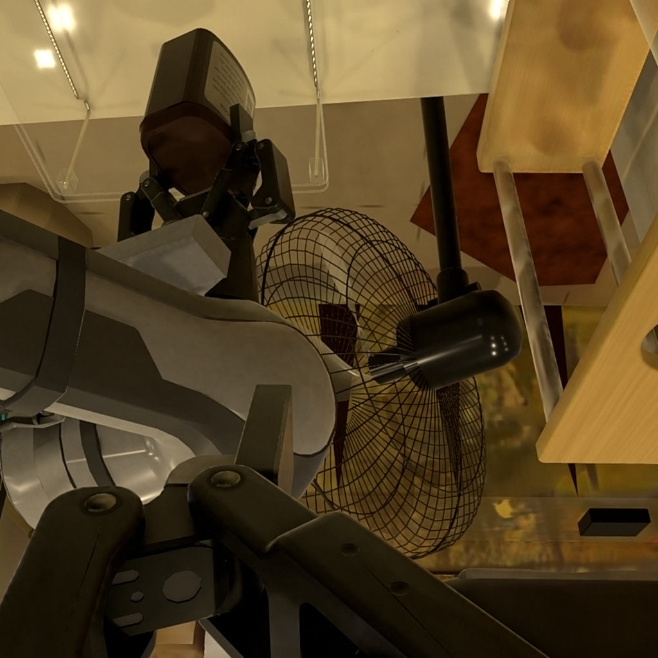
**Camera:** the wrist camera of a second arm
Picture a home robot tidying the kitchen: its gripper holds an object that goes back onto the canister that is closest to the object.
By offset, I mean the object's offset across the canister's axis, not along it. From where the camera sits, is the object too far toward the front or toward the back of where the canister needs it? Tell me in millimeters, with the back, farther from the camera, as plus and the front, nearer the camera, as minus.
-19.9 mm

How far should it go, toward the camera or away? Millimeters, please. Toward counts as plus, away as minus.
-19.9 mm

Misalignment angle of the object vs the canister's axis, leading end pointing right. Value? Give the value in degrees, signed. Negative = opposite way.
-4.7

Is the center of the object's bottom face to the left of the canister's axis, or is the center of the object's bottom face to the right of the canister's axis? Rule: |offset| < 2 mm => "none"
right

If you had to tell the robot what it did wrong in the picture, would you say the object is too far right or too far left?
I'd say it's too far right.

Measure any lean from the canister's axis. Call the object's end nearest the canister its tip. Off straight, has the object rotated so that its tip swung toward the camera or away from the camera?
Toward the camera

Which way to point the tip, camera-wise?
Away from the camera.

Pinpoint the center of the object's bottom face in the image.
x=201, y=153

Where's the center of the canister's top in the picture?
x=196, y=150

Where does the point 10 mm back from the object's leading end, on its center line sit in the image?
x=200, y=162

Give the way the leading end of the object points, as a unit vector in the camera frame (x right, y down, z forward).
[-0.05, -0.86, 0.50]

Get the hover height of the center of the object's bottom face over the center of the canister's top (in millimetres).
23.8

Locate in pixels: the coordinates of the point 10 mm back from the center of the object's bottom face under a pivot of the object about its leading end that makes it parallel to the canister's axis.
x=200, y=161

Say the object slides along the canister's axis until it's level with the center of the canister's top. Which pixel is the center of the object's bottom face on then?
x=204, y=133

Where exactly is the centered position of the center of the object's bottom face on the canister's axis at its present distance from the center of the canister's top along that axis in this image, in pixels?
x=193, y=170

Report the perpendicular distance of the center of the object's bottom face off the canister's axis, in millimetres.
20.3
